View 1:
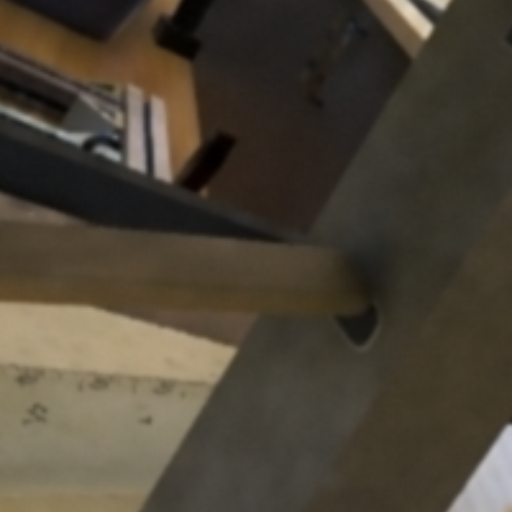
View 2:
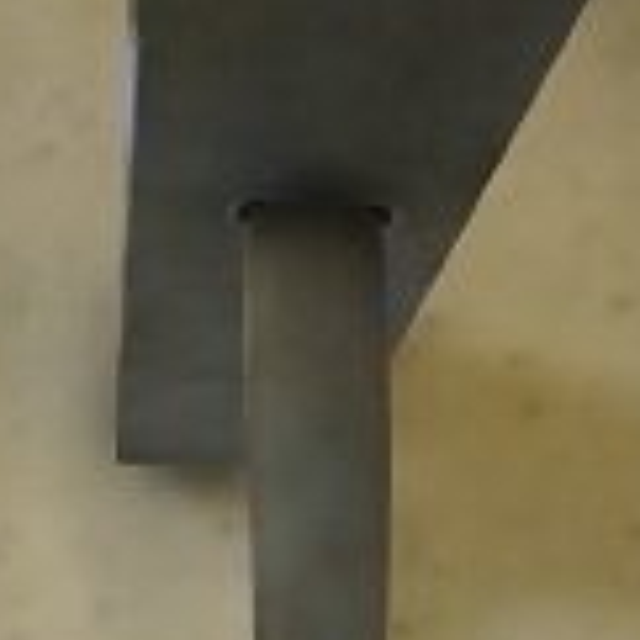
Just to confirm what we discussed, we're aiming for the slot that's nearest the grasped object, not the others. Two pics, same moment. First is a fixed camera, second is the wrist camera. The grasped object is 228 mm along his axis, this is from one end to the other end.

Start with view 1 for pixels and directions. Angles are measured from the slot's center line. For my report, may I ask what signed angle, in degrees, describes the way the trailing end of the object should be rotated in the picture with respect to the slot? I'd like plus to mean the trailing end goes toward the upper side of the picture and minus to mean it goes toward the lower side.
+9°
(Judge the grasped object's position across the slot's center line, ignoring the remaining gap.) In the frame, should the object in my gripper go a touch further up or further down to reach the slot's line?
down
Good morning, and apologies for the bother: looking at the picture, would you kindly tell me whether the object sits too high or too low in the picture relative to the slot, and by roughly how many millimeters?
Too high, by 4 mm
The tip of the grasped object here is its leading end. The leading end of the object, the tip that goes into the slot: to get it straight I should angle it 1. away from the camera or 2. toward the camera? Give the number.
1
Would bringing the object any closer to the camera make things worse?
Yes
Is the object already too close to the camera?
Yes
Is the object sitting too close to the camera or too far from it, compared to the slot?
Too close
